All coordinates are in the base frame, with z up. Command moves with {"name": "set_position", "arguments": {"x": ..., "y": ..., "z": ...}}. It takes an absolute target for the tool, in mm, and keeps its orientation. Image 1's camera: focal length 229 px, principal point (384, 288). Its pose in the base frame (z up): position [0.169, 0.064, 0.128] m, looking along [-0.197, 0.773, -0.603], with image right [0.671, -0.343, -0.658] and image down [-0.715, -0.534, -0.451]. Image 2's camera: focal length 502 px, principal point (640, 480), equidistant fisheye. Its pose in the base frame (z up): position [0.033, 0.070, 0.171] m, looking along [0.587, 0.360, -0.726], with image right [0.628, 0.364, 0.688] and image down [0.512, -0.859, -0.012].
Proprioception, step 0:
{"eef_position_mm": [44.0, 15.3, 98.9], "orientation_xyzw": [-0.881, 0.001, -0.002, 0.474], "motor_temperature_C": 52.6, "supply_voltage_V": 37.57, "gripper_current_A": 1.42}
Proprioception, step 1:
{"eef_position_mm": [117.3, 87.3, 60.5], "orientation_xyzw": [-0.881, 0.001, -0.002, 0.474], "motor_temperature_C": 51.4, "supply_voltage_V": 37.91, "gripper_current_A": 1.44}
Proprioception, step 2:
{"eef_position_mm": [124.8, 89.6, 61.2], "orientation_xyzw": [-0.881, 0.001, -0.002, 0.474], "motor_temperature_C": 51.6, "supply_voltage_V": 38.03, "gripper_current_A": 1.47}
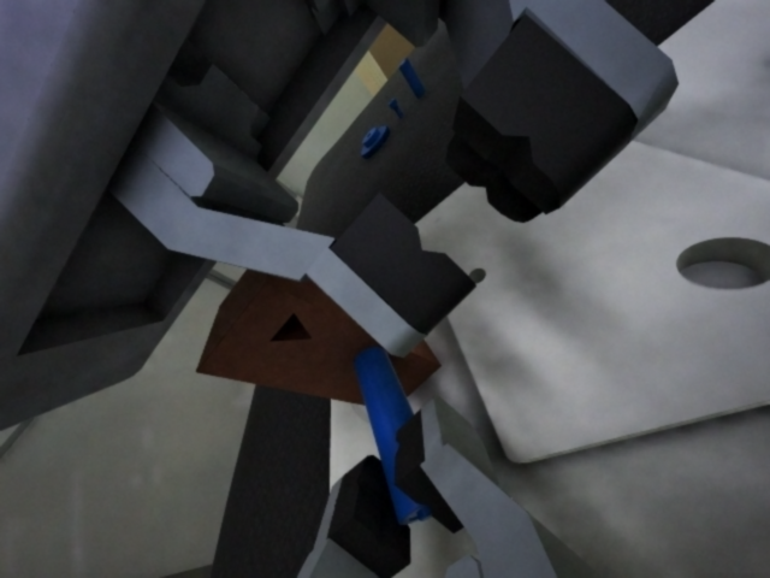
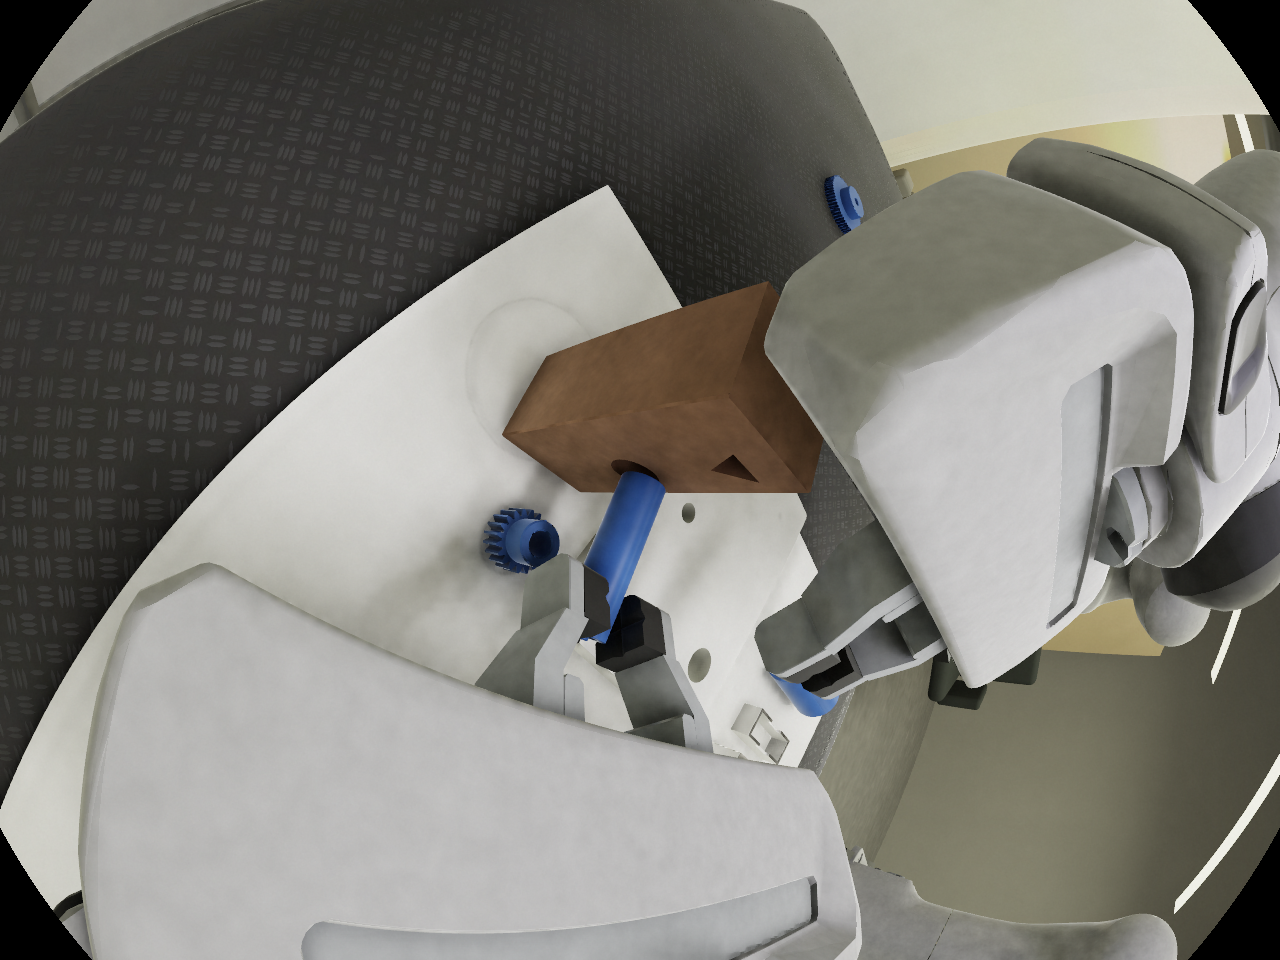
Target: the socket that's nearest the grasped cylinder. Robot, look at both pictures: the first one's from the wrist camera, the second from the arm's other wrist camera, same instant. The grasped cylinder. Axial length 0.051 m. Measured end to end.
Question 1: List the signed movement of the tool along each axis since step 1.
[7.5, 2.3, 0.7]

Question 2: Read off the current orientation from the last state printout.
[-0.881, 0.001, -0.002, 0.474]

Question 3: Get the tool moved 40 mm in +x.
{"name": "set_position", "arguments": {"x": 164.8, "y": 89.6, "z": 61.2}}

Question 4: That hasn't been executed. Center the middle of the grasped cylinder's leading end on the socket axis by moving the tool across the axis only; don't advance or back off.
{"name": "set_position", "arguments": {"x": 122.6, "y": 89.6, "z": 58.0}}
